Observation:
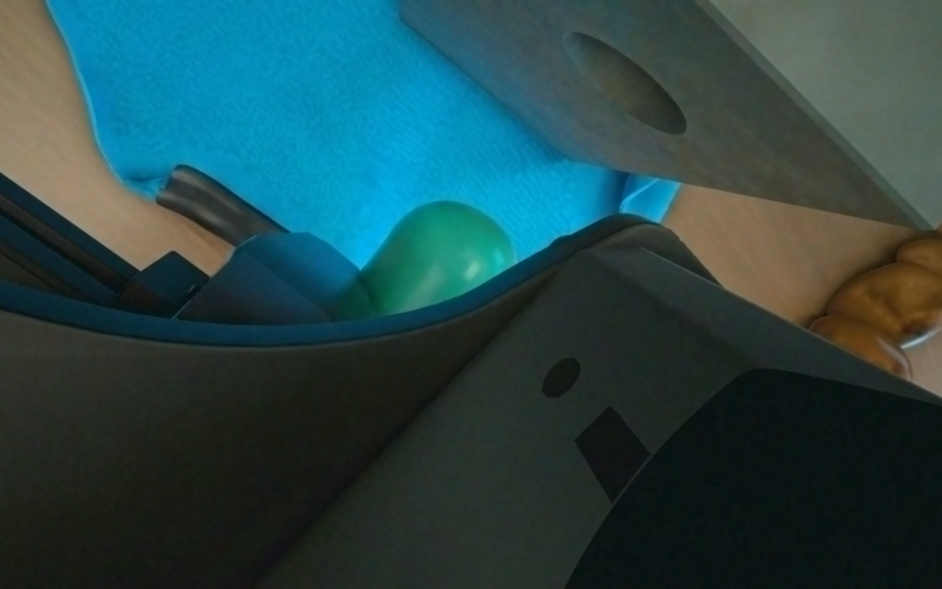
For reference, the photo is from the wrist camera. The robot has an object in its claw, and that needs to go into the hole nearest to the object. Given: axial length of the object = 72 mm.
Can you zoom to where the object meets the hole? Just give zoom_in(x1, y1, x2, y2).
zoom_in(270, 0, 760, 490)
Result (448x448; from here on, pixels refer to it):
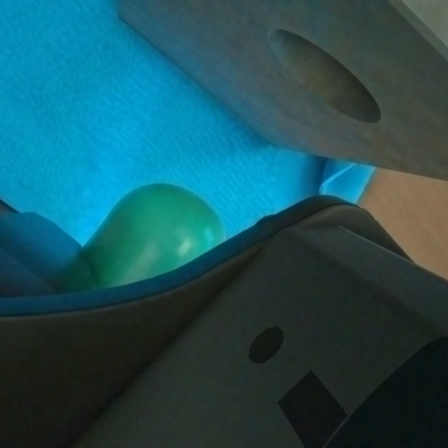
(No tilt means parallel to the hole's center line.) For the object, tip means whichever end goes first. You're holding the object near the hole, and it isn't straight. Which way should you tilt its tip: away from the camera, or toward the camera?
toward
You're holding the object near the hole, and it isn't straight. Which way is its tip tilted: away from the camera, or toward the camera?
away
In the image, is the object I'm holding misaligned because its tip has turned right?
Yes
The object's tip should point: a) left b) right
a
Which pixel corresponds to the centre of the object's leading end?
x=208, y=204
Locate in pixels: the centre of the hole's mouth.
x=322, y=78
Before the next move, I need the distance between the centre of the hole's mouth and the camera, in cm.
9.4 cm
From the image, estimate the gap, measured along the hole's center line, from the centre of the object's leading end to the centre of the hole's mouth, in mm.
28.3
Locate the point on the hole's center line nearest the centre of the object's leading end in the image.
x=218, y=212
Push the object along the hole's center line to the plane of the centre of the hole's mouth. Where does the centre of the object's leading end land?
x=311, y=69
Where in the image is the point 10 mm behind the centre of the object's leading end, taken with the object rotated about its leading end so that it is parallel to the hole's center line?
x=174, y=248
